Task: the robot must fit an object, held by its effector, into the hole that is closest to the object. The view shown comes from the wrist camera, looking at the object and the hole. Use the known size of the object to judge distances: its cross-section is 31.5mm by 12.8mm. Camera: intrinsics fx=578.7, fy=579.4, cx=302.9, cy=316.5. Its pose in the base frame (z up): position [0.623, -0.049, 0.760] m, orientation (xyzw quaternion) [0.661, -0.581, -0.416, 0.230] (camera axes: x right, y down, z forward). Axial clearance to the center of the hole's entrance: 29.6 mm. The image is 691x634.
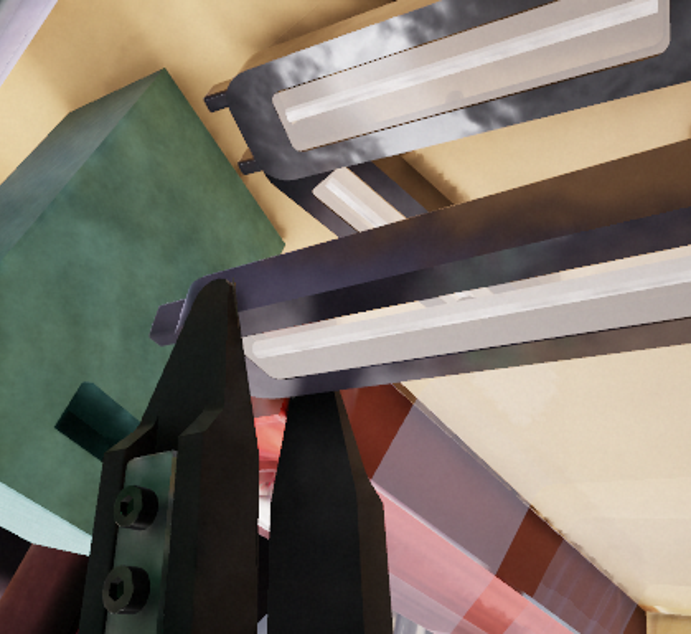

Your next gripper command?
Swing the object's back end 6 deg toward the bottom of the picture and 2 deg to the near side, pivoting on its leading end. Turn it 7 deg clockwise, as seen from its back end. Shift the object 20.5 mm toward the bottom of the picture and 4.1 mm to the far side. Then slide it straight in.
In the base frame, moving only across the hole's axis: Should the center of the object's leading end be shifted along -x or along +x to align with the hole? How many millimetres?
-x, 12.6 mm
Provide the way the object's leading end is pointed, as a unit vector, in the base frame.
[-0.50, 0.86, 0.10]
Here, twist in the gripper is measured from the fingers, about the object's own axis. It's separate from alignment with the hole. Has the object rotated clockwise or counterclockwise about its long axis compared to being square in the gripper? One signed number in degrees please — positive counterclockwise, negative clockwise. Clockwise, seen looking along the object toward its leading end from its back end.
-8
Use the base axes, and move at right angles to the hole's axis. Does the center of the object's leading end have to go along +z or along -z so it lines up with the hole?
+z
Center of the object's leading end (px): [188, 349]
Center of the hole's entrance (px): [116, 437]
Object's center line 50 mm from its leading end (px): [393, 307]
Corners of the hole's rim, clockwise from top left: [85, 376], [168, 445], [144, 492], [53, 427]
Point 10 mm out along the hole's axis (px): [143, 438]
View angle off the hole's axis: 39 deg
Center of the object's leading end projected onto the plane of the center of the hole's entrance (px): [104, 356]
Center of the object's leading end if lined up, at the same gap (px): [201, 440]
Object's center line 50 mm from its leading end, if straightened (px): [391, 333]
